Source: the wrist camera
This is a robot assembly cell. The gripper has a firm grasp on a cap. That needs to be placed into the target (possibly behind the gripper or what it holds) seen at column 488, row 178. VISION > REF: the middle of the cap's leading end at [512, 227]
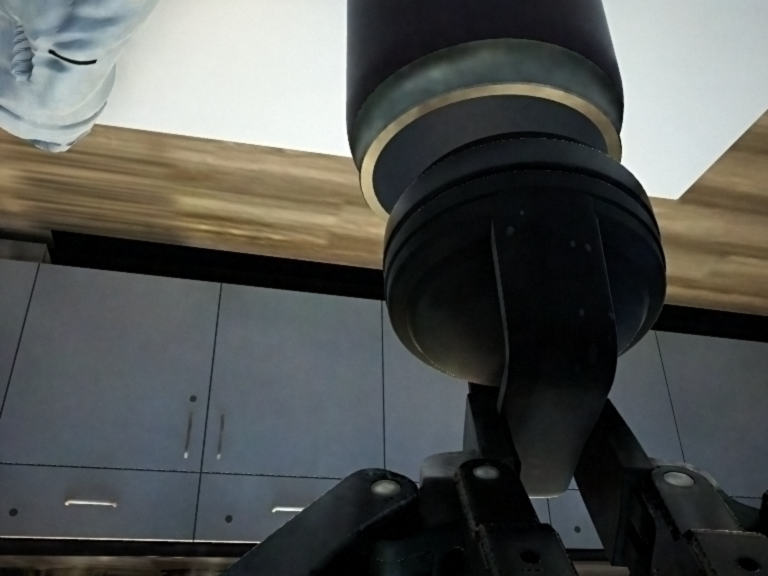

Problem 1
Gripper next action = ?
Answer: Tilt the cap's back end 13° to the far side, pivoting on its leading end. Shift the cap 5.5 mm left and 8.1 mm to the near side. Then guide it straight in.

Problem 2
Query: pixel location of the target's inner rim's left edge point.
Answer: [374, 194]

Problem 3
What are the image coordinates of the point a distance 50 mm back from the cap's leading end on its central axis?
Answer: [530, 363]

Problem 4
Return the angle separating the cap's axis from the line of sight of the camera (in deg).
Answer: 44°

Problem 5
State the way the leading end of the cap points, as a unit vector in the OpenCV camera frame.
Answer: [0.04, -0.75, 0.66]

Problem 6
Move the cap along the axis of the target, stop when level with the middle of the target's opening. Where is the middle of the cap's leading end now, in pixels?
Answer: [508, 191]
